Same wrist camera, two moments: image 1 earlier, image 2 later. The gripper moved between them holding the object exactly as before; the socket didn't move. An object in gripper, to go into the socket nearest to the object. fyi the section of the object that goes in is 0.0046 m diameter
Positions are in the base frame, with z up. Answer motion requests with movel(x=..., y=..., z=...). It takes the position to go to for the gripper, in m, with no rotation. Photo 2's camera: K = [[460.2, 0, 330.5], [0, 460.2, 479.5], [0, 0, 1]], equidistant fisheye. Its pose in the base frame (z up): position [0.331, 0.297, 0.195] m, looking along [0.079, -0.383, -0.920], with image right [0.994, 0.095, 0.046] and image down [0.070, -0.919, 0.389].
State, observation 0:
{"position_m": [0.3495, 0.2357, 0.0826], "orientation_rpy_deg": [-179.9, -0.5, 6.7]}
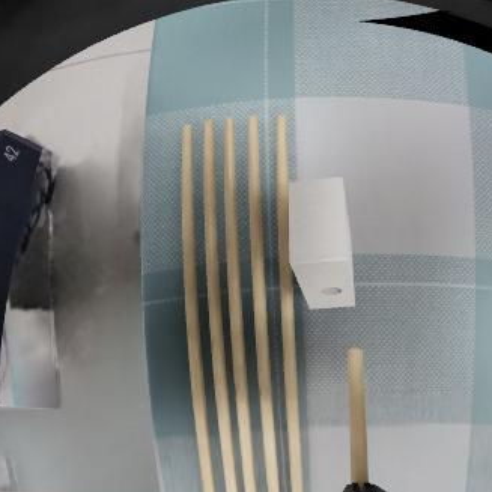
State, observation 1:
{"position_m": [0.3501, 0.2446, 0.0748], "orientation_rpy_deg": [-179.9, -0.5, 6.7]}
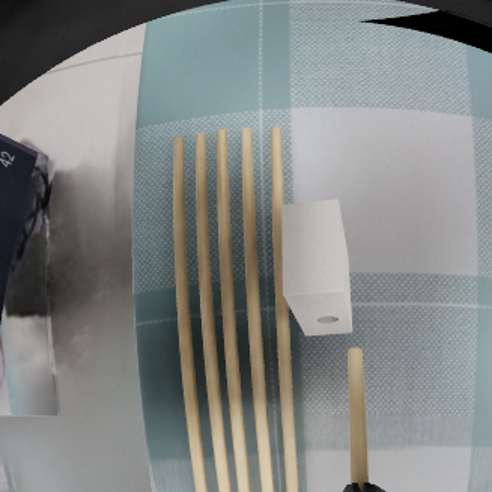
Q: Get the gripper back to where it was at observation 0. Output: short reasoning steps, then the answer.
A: Now at [0.3501, 0.2446, 0.0748]
Move by [-0.0006, -0.0089, 0.0078]
x: 0.3501 - 0.0006 = 0.3495
y: 0.2446 - 0.0089 = 0.2357
z: 0.0748 + 0.0078 = 0.0826
=> movel(x=0.3495, y=0.2357, z=0.0826)
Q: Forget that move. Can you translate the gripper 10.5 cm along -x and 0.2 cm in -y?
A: movel(x=0.2451, y=0.2426, z=0.0748)
